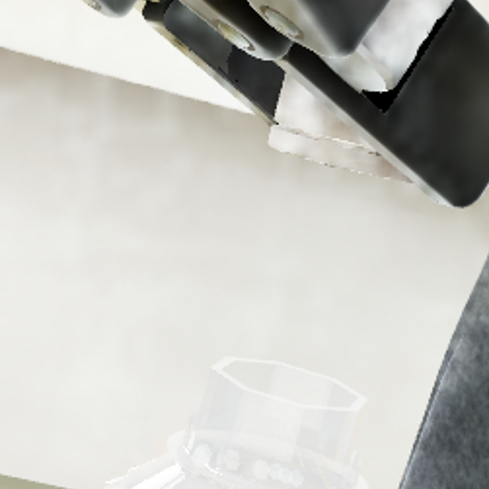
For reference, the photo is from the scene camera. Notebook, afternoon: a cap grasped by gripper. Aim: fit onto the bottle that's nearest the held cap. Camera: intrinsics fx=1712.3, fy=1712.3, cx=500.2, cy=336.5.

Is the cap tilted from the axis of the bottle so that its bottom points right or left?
Right
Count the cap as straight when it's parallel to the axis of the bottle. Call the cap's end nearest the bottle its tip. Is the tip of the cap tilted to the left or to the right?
The tip is tilted to the right.
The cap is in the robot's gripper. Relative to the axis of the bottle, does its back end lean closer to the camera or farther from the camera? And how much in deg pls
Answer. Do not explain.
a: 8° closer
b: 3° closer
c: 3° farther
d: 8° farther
c
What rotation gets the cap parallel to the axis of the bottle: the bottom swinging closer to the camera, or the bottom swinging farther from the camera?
Farther
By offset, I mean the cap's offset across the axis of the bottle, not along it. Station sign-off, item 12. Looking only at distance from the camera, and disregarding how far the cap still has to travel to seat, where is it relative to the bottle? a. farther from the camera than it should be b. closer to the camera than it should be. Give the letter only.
a
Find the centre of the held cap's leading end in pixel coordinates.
[367, 167]
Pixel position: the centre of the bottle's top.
[290, 383]
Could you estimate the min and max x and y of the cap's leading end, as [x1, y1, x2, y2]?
[268, 144, 465, 191]
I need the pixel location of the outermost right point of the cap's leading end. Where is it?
[465, 190]
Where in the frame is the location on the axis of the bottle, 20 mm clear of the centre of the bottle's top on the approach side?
[326, 248]
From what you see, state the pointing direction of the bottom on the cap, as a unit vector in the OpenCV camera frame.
[-0.23, 0.96, 0.14]
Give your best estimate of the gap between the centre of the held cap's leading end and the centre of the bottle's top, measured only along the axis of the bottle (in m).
0.032 m
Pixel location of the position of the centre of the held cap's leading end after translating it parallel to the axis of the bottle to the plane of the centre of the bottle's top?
[309, 382]
